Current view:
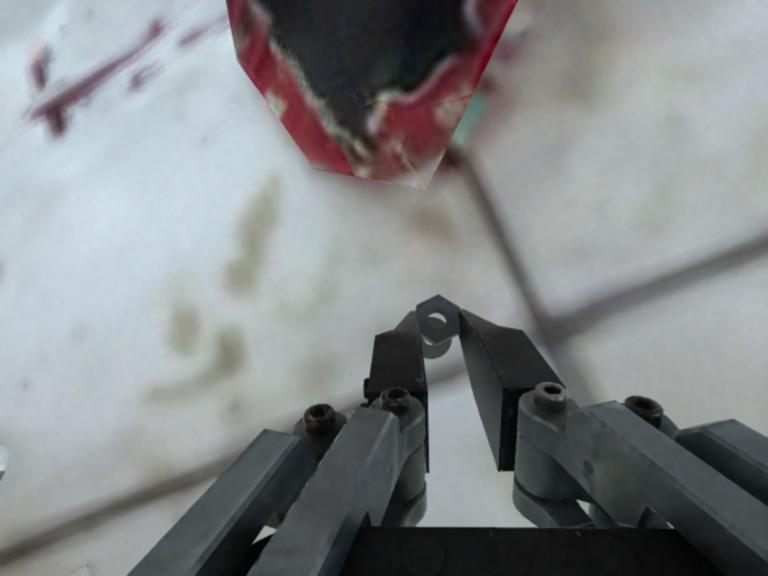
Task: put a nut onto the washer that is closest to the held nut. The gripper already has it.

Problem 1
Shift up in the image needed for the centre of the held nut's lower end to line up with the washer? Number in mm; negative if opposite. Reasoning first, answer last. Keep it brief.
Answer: Leading end at (436, 322), washer at (430, 337)
Gap along the axis ≈ 7.8 mm
Pushed straight on, it lands at (437, 324)
Its miss has a component of 13.7 px up in the image
Scale that way ≈ 2.65 px/mm
Offset = 13.7 / 2.65 = 5.2 mm
=> -5.2
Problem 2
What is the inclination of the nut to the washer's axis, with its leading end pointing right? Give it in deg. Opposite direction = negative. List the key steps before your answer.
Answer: Leading end at (436, 322)
10 mm back along its center line: (438, 316)
If it were straight, that would be at (434, 321)
The difference has a component of 4.1 px right
At about 3.03 px/mm, that's 4.1 / 3.03 = 1.4 mm
Its back end leans asin(1.4 / 10) = 8° that way, so its leading end points left
=> -8
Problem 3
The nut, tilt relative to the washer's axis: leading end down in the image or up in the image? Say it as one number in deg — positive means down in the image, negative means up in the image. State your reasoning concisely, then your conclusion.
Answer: Leading end at (436, 322)
10 mm back along its center line: (438, 316)
If it were straight, that would be at (434, 321)
The difference has a component of 4.6 px up in the image
At about 3.01 px/mm, that's 4.6 / 3.01 = 1.5 mm
Its back end leans asin(1.5 / 10) = 9° that way, so its leading end points down in the image
=> 9
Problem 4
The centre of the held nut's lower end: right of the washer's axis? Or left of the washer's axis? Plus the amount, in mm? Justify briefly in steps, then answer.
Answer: Leading end at (436, 322), washer at (430, 337)
Gap along the axis ≈ 7.8 mm
Pushed straight on, it lands at (437, 324)
Its miss has a component of 7.1 px right
Scale that way ≈ 2.65 px/mm
Offset = 7.1 / 2.65 = 2.7 mm
=> 2.7 mm right
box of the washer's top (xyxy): [409, 316, 452, 359]
